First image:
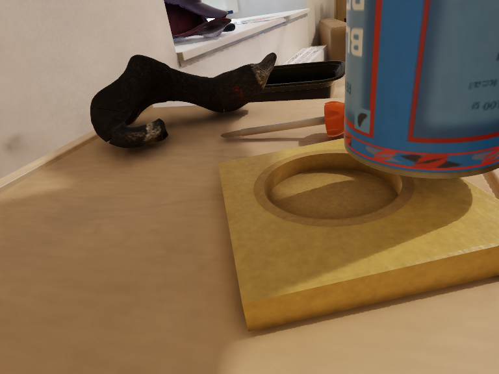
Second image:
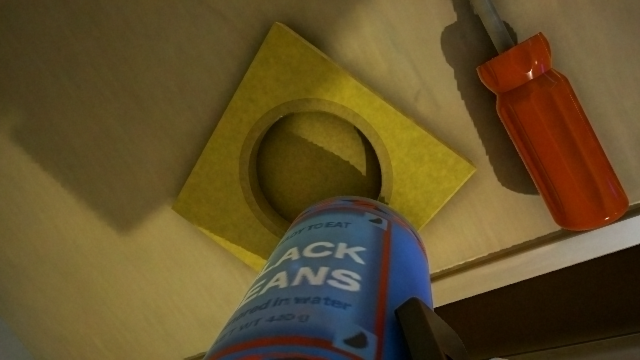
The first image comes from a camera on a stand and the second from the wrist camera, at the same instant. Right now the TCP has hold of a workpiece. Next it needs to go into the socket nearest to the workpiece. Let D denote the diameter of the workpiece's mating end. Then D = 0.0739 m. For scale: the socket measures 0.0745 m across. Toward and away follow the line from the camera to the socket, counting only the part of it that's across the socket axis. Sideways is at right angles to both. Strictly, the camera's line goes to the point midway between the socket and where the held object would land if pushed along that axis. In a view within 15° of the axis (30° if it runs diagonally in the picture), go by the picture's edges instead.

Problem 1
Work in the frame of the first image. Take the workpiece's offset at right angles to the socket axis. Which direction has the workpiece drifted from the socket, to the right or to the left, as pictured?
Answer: It has drifted to the right.
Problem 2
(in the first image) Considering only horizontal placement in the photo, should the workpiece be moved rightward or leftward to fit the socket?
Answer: It should be moved leftward.
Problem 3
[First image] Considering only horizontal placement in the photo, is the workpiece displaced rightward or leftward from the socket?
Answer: It's displaced rightward.
